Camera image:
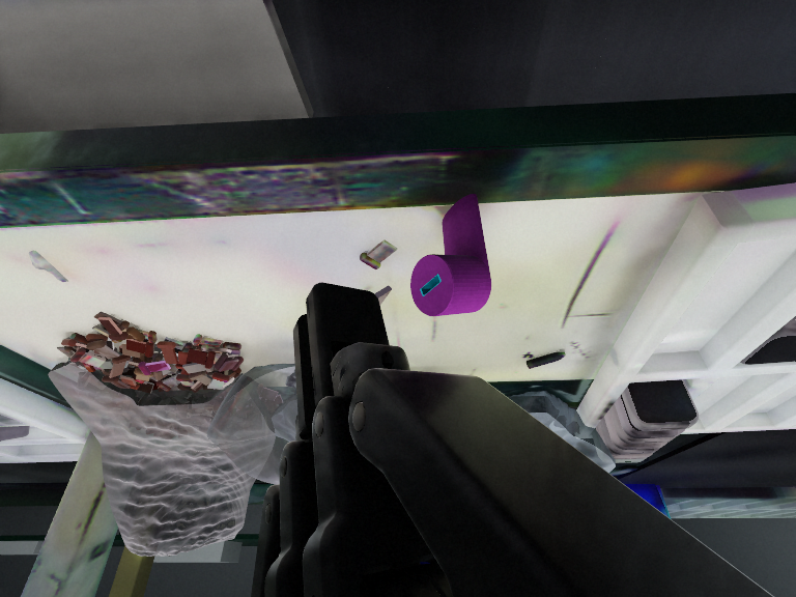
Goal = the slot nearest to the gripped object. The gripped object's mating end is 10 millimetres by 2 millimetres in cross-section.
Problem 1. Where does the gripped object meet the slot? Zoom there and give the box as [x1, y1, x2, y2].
[340, 230, 460, 350]
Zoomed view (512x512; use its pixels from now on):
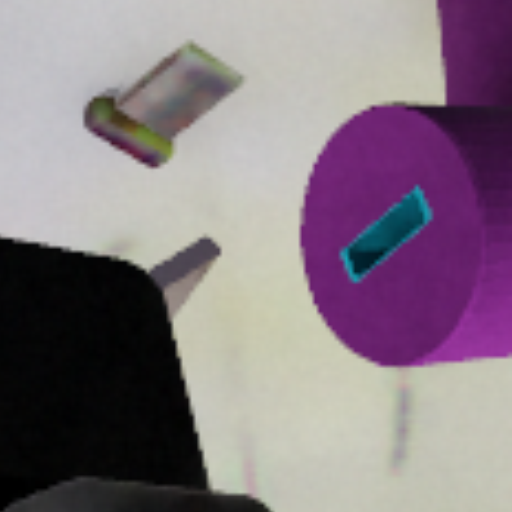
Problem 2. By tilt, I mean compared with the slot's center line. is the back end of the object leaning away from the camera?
no
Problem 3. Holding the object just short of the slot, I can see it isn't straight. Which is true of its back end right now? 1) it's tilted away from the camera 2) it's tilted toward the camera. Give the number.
2
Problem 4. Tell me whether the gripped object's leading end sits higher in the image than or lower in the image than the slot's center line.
lower
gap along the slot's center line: 24.5 mm
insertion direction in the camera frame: [0.78, -0.05, 0.63]
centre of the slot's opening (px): (385, 236)
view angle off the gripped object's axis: 43 deg
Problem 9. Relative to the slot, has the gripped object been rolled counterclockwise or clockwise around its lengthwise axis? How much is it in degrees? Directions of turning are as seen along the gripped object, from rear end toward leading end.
counterclockwise, 10 deg
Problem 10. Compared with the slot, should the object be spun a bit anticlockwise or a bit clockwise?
clockwise
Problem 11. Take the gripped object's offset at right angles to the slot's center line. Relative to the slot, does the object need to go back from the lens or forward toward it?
Back from the lens, 1.4 mm.
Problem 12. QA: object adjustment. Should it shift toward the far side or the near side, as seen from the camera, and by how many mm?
Far side, 1.4 mm
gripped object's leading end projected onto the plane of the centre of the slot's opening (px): (396, 269)
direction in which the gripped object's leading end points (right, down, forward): [0.55, -0.36, 0.75]
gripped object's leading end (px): (188, 280)
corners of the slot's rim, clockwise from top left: (345, 250), (414, 191), (427, 220), (356, 279)
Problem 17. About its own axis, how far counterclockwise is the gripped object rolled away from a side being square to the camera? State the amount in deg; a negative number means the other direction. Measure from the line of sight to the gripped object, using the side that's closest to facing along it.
17
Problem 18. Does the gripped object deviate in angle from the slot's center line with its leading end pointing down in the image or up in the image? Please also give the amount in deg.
up, 19 deg
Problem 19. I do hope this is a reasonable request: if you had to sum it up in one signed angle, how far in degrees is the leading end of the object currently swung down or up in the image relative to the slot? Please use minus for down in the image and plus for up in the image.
+19°
